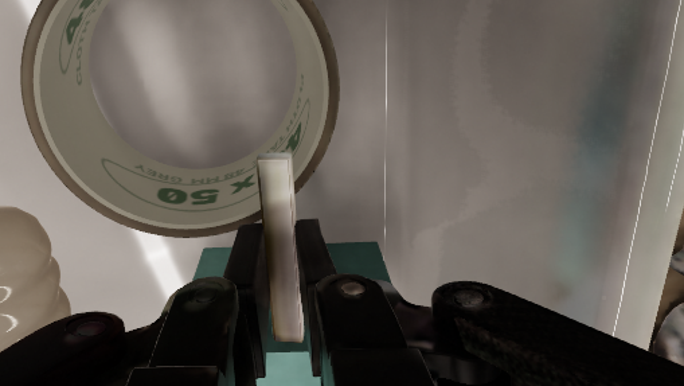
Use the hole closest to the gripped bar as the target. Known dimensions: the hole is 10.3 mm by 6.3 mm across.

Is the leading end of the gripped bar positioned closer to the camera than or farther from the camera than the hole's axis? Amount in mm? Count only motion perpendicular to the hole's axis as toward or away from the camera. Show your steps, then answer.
Leading end at (289, 336), hole at (288, 328)
Gap along the axis ≈ 2.4 mm
Pushed straight in, it lands at (289, 342)
Its miss has a component of 14.7 px closer to the camera
Scale that way ≈ 2.39 px/mm
Offset = 14.7 / 2.39 = 6.2 mm
Final answer: Closer, 6.2 mm
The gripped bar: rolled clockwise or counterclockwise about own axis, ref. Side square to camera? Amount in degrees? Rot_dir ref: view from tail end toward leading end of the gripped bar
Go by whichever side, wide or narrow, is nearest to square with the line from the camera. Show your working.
Across its leading end, its midline runs from (274, 335) to (303, 337)
Square to the camera, that would run from (274, 337) to (303, 335)
So it's rolled about 10° clockwise
Final answer: Clockwise, 10 deg
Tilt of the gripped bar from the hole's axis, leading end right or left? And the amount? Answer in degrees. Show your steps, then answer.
Leading end at (289, 336)
50 mm back along its center line: (276, 187)
If it were straight, that would be at (278, 186)
The difference has a component of 2.1 px left
At about 3.76 px/mm, that's 2.1 / 3.76 = 0.6 mm
Its tail end leans asin(0.6 / 50) = 1° that way, so its leading end points right
Final answer: Right, 1 deg
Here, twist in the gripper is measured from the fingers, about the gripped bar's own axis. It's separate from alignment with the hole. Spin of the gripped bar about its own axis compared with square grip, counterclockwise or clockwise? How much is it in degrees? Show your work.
Across its leading end, its midline runs from (274, 335) to (303, 337)
Square in the fingers, that would run from (274, 337) to (303, 335)
So it's rolled about 8° clockwise
Final answer: Clockwise, 8 deg
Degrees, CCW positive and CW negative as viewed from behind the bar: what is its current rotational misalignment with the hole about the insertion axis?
-7°
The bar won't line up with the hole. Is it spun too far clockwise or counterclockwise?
It's spun 7° too far clockwise.
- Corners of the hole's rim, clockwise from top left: (272, 321), (304, 320), (304, 335), (271, 336)
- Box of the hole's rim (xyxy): [271, 320, 304, 336]
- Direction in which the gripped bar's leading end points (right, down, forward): [0.08, 0.94, 0.33]
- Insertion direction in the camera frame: [0.07, 0.94, 0.32]
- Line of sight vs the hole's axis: 48 deg
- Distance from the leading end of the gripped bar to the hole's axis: 6.1 mm
